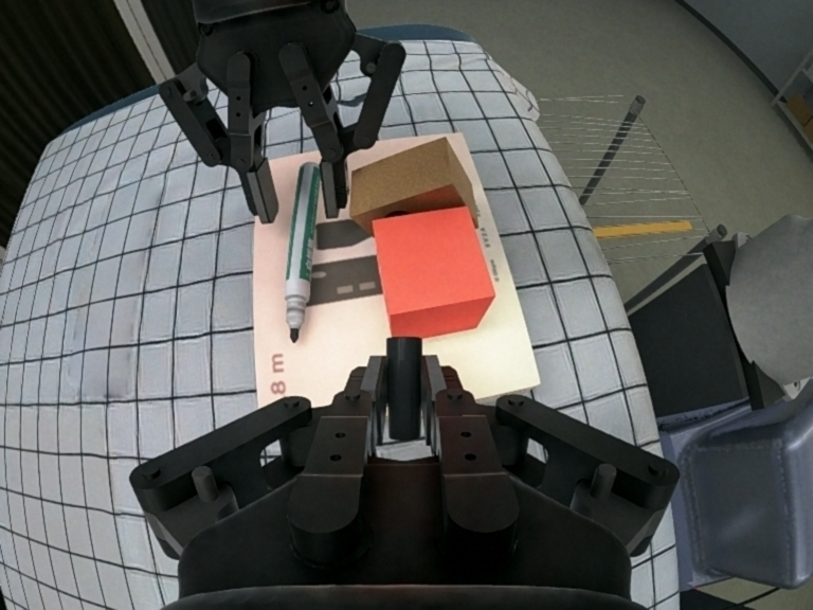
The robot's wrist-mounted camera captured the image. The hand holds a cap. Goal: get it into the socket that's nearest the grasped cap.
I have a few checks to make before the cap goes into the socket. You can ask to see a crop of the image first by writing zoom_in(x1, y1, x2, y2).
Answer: zoom_in(150, 80, 500, 430)
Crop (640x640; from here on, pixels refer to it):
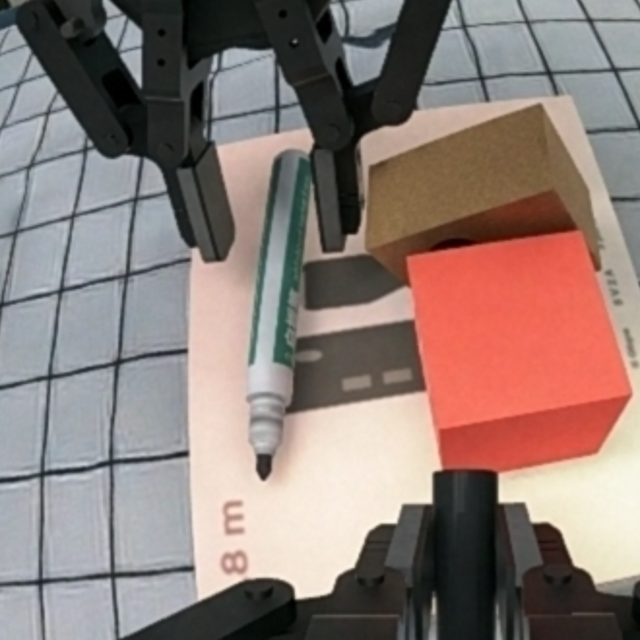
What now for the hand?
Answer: Tilt the cap's tail end 9° toward the viewer, pivoting on its leading end. Shift the cap 9.7 mm away from the viewer. Then guide it straight in.
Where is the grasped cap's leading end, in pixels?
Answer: (465, 472)
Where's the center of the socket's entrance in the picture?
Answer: (457, 255)
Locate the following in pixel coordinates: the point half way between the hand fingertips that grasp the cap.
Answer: (464, 554)
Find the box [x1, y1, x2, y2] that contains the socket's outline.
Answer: [427, 238, 486, 271]
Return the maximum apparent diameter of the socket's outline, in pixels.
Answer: 59 px
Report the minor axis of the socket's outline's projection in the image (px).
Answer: 33 px
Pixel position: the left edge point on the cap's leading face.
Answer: (432, 472)
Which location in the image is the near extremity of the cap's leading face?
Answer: (464, 468)
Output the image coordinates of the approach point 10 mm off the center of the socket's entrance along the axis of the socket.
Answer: (458, 284)
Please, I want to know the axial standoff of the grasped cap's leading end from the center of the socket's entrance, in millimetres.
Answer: 67.9 mm
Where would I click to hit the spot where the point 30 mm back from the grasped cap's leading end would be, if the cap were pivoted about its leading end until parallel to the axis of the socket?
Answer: (470, 599)
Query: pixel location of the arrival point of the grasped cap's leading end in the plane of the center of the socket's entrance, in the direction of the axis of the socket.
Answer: (456, 236)
